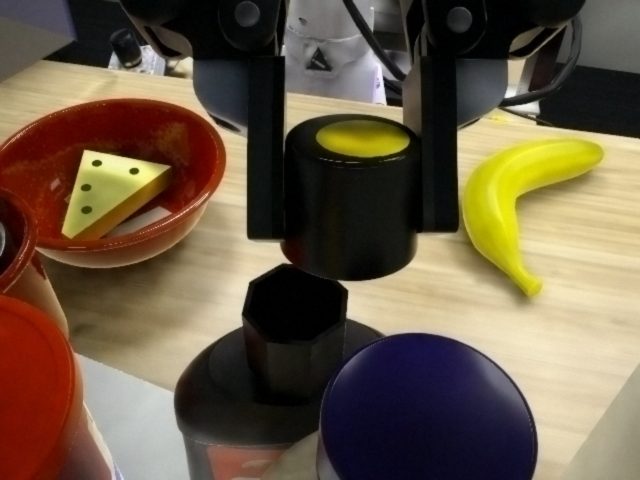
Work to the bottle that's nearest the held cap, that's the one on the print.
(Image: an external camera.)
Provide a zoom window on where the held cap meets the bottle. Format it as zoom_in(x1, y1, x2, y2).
zoom_in(140, 50, 490, 400)
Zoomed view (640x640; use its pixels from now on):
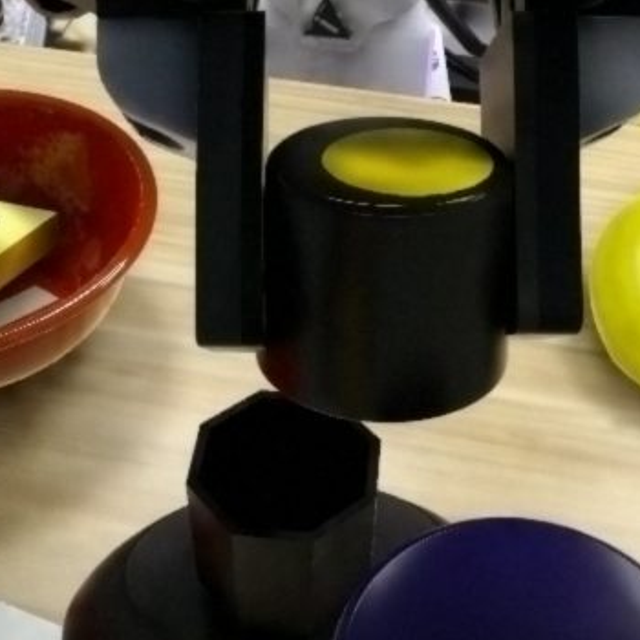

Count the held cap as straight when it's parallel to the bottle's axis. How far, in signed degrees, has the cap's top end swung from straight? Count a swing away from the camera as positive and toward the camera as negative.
+13°

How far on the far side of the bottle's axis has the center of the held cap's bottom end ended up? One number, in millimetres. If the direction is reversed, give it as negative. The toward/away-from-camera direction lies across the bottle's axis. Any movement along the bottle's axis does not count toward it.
+7

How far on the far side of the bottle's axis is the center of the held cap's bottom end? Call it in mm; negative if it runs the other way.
+7

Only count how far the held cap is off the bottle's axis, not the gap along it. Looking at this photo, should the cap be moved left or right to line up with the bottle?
It should be moved left.

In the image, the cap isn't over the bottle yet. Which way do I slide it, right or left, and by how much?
Left, 12 mm
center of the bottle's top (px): (285, 461)
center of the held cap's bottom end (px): (381, 350)
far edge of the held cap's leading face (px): (378, 288)
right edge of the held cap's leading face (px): (506, 352)
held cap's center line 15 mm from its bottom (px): (385, 244)
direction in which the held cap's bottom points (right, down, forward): [-0.01, 0.85, 0.53]
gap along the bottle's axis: 14 mm
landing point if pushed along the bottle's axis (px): (376, 421)
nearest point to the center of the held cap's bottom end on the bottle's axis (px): (284, 389)
